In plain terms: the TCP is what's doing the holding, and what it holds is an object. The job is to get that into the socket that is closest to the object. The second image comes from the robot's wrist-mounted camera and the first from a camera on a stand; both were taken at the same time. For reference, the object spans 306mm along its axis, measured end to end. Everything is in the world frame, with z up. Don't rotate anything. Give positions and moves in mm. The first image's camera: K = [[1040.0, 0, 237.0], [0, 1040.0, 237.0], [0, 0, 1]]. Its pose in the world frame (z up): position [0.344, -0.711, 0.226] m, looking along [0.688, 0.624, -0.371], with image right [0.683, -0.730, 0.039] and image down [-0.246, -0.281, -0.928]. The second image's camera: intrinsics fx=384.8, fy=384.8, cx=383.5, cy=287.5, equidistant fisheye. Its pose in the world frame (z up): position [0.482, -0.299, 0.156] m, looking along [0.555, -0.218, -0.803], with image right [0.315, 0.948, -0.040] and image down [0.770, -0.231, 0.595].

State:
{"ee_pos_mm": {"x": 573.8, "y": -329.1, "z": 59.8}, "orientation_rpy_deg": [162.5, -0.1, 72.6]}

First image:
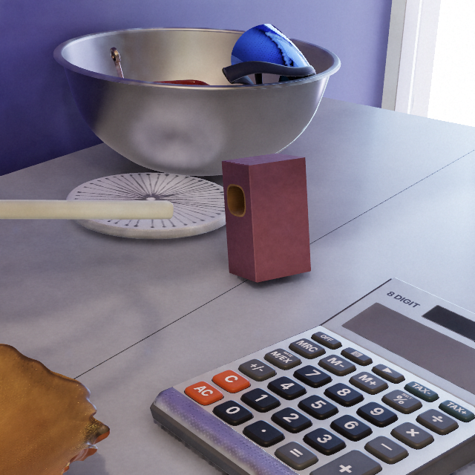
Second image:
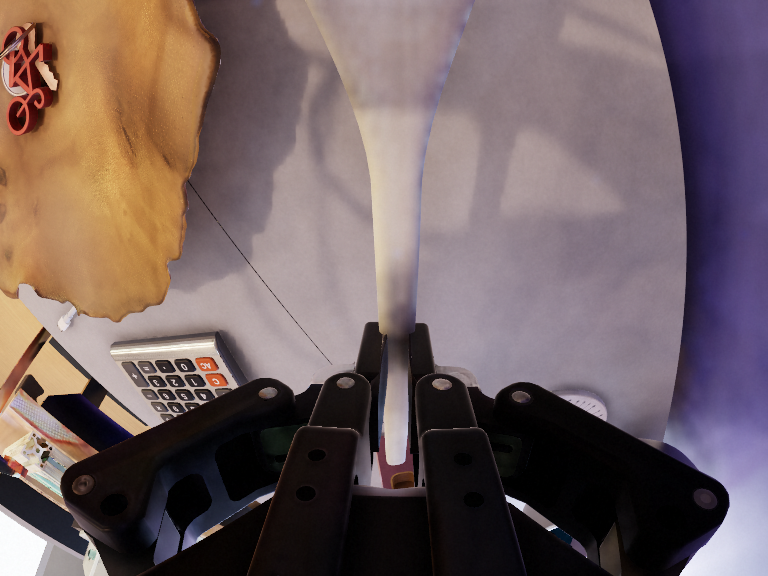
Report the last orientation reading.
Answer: [162.5, -0.1, 72.6]

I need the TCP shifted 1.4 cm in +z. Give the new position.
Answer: {"x": 573.8, "y": -329.1, "z": 73.8}
